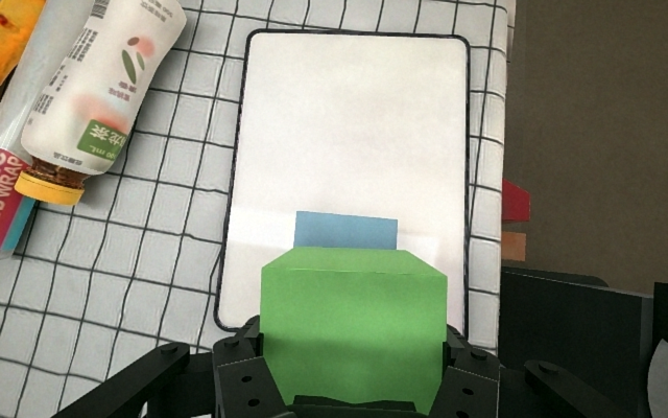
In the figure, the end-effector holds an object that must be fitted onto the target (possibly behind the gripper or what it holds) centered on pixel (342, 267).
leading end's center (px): [349, 302]
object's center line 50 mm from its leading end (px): [349, 338]
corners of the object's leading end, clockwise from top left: [295, 245], [407, 249], [404, 361], [291, 355]
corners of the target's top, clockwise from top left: [295, 209], [399, 218], [393, 328], [284, 317]
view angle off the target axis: 5 deg
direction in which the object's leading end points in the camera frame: [0.05, 0.02, 1.00]
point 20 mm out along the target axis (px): [342, 270]
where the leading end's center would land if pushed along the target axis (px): [349, 301]

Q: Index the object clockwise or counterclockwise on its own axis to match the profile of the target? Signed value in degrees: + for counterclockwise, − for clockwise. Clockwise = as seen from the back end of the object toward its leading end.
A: -3

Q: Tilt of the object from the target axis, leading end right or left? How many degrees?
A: 0 deg

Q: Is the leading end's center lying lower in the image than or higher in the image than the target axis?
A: lower

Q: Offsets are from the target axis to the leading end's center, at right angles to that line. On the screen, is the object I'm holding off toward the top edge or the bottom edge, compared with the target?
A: bottom

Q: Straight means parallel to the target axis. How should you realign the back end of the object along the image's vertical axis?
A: Tilt it up

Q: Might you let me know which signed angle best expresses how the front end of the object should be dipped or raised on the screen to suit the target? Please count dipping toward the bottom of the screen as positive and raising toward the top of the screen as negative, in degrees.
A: +6°
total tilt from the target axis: 6 deg
